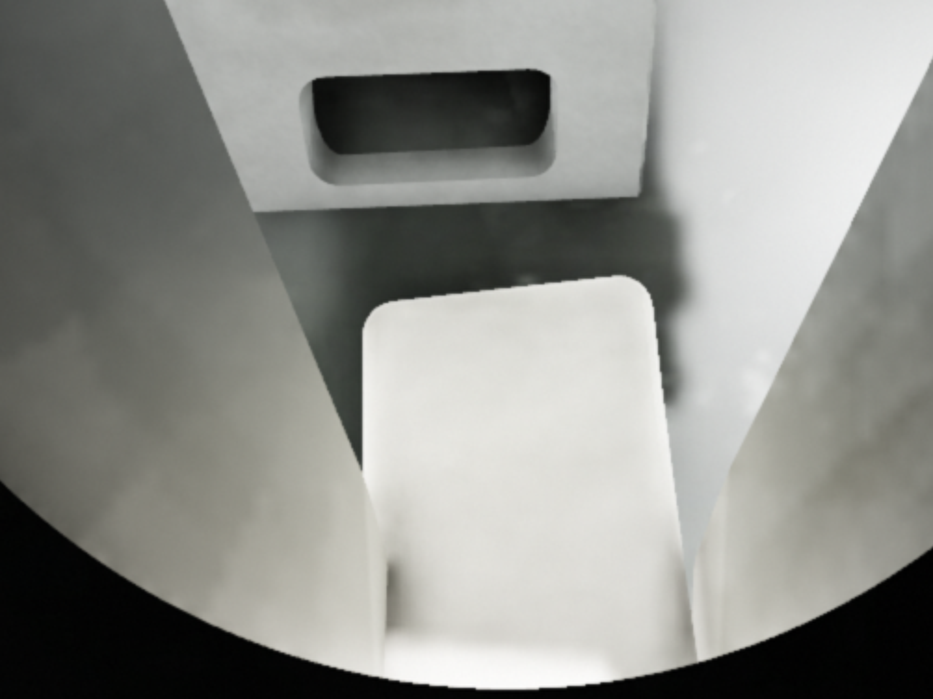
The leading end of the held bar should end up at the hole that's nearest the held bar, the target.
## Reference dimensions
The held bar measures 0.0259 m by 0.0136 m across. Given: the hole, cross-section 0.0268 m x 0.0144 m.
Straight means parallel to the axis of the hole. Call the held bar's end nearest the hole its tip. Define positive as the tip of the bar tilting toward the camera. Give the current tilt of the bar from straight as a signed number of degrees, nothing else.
7.9

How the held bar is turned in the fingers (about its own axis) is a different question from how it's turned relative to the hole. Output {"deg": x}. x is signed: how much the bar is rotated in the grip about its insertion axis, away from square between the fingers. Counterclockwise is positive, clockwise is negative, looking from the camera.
{"deg": 6.9}

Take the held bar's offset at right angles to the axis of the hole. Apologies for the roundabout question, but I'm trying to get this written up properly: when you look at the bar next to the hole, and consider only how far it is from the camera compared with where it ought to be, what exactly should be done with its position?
Move it farther from the camera

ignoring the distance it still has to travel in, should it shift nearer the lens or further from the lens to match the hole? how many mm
further from the lens, 2 mm

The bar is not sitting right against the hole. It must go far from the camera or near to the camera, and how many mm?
Far from the camera, by 2 mm.

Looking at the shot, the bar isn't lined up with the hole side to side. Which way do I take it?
Left

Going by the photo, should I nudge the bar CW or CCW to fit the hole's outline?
Nudge it 6.6° CW.
